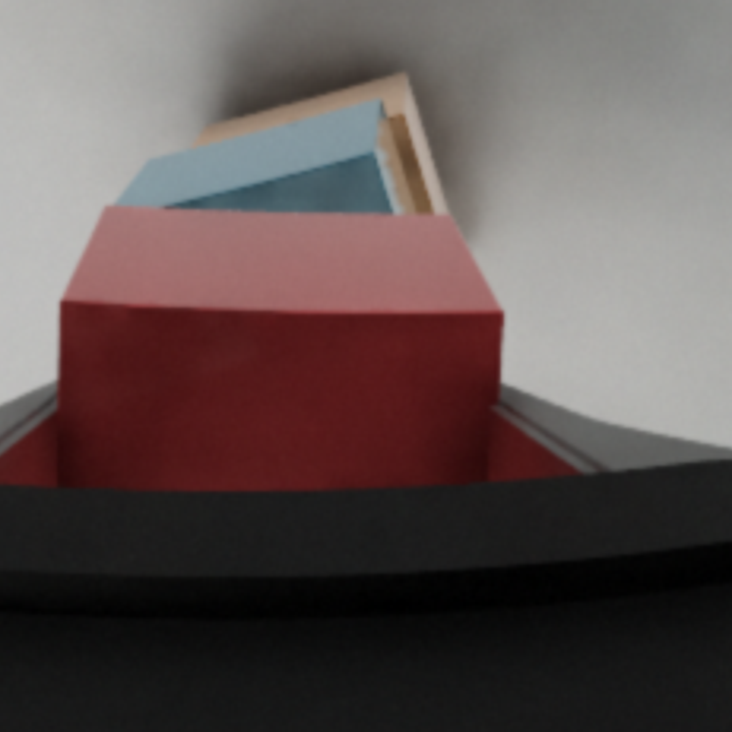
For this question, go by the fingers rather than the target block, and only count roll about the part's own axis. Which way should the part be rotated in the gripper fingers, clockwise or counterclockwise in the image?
Counterclockwise
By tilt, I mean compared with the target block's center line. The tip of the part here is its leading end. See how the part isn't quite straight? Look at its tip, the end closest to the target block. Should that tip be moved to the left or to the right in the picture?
Right
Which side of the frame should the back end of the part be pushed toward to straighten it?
Left
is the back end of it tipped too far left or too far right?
right
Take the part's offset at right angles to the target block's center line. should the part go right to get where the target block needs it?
no
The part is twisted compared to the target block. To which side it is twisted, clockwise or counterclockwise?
Clockwise
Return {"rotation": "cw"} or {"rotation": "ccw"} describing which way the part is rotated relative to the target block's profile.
{"rotation": "cw"}
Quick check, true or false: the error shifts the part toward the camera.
True
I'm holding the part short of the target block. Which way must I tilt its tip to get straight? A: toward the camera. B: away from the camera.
A
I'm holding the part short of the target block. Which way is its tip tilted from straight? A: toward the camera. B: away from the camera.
B
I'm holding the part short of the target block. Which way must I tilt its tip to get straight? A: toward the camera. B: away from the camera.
A
